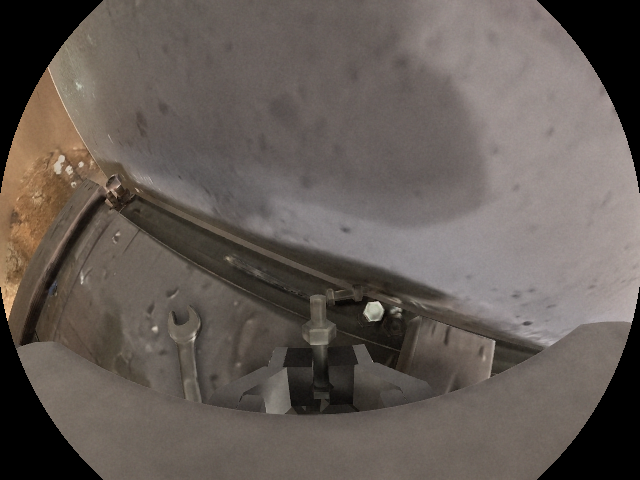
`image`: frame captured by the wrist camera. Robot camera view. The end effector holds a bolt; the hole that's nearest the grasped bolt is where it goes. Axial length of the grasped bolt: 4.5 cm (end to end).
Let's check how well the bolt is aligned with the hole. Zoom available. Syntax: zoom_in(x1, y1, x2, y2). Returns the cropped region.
zoom_in(270, 280, 440, 450)
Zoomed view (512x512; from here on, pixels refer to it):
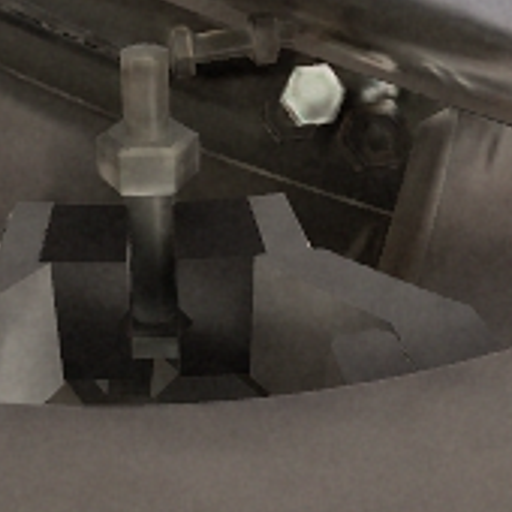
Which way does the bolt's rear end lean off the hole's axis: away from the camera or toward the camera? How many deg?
Toward, 7°
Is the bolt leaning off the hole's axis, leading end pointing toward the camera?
No
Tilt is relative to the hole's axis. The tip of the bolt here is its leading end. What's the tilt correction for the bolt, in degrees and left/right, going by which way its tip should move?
5° left
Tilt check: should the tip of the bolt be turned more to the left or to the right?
left
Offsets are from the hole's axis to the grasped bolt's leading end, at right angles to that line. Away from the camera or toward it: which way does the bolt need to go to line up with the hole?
toward
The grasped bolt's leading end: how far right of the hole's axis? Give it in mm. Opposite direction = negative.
2.8
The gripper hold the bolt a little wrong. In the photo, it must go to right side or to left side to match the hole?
Left side
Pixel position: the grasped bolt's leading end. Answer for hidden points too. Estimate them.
(154, 336)
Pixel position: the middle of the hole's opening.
(131, 370)
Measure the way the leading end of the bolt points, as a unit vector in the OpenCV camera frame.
[0.03, 1.00, 0.07]
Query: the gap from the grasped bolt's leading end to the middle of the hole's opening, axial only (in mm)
4.4 mm
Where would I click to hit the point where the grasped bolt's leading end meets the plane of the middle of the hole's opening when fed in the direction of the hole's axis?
(152, 358)
